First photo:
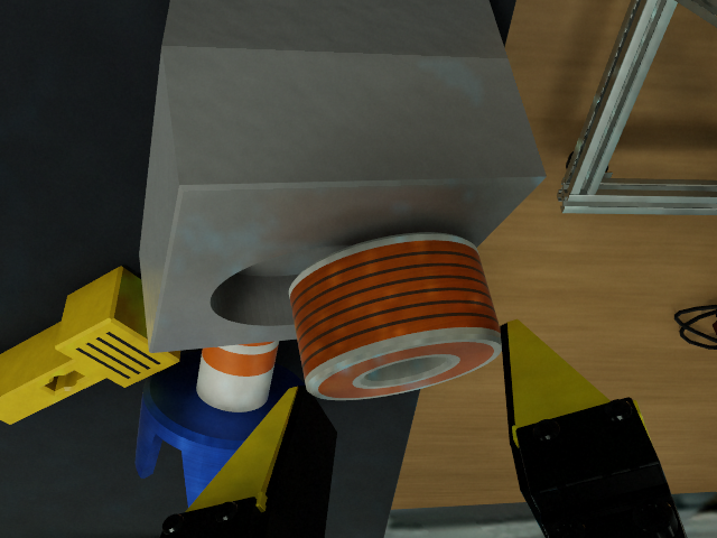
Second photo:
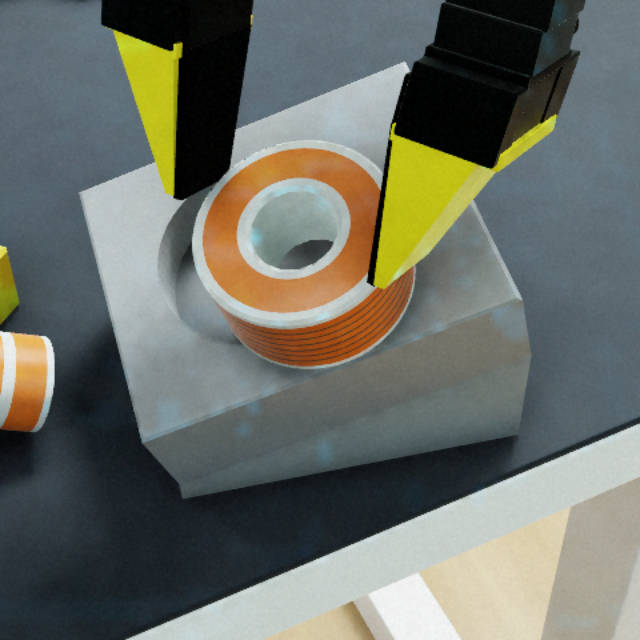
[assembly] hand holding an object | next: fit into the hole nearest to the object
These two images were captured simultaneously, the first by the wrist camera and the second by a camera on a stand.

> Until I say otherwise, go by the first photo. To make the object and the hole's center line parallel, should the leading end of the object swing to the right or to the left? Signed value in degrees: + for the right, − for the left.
0
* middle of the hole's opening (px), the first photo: [312, 289]
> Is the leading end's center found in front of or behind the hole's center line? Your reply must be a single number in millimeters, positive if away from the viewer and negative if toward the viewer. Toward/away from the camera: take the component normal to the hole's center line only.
-5.1
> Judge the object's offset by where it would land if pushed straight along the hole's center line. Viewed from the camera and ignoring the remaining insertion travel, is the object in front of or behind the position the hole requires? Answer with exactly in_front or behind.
in_front
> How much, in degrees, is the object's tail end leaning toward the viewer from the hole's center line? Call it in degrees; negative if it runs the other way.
0
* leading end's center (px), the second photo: [316, 278]
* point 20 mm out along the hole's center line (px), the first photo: [328, 371]
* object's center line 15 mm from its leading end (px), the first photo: [397, 335]
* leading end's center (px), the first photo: [383, 274]
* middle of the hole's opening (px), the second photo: [255, 250]
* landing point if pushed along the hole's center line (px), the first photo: [381, 267]
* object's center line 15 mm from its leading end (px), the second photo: [301, 246]
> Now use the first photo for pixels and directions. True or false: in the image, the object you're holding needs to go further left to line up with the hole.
True
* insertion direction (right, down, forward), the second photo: [0.30, 0.51, 0.81]
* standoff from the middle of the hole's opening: 1.7 mm
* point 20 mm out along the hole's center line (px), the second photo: [233, 206]
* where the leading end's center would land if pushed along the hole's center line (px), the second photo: [317, 281]
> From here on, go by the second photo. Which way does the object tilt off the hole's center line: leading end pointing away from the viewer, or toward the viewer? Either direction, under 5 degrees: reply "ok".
ok
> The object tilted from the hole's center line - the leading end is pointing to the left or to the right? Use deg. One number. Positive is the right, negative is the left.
0
